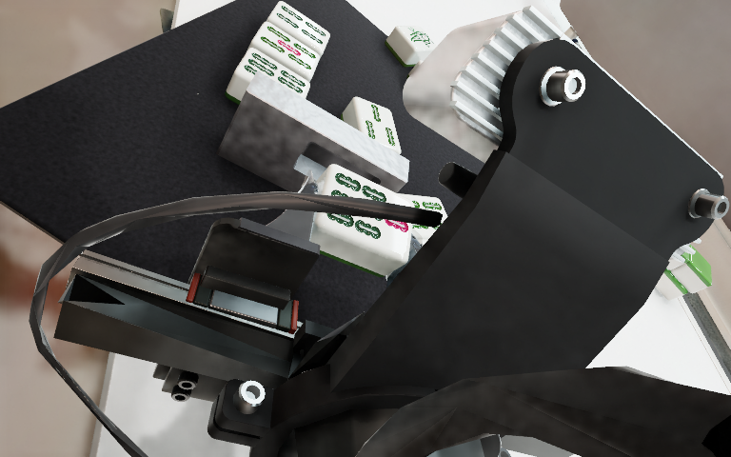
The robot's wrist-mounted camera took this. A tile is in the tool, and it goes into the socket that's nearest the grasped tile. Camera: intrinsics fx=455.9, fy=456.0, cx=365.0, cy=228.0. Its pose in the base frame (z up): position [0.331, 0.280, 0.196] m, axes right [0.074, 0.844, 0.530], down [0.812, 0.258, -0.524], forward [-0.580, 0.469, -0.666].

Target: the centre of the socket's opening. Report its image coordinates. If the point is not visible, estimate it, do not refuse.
(337, 174)

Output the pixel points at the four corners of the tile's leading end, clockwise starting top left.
(332, 160), (416, 200), (391, 220), (312, 184)

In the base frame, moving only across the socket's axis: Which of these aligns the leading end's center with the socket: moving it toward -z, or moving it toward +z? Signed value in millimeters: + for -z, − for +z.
29.7

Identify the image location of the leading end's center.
(364, 192)

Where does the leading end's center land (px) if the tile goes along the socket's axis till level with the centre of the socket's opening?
(373, 143)

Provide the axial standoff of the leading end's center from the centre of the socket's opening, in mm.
37.0 mm

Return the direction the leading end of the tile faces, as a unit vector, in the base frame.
[-0.97, 0.16, 0.17]

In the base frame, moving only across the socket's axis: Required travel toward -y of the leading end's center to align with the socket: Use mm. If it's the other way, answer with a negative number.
4.6

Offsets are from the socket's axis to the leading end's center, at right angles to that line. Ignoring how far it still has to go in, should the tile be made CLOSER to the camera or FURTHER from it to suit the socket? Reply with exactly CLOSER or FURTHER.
FURTHER

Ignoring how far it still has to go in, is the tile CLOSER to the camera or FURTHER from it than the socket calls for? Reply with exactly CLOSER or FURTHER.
CLOSER

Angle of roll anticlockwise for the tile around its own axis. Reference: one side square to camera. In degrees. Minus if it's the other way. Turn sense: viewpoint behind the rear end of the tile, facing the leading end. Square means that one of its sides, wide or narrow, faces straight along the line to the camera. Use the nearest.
-23

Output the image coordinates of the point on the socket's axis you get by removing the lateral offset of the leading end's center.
(324, 222)

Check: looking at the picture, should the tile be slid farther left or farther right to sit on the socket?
Farther left

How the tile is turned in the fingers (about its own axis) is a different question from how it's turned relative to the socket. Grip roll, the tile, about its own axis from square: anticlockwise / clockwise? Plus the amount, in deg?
anticlockwise, 1°

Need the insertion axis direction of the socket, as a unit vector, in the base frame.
[-0.97, 0.23, 0.00]

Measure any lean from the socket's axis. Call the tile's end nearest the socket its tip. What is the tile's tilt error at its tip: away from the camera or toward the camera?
The tip is off by 11° toward the camera.

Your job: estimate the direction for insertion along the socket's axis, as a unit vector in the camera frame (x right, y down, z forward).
[0.12, -0.73, 0.67]
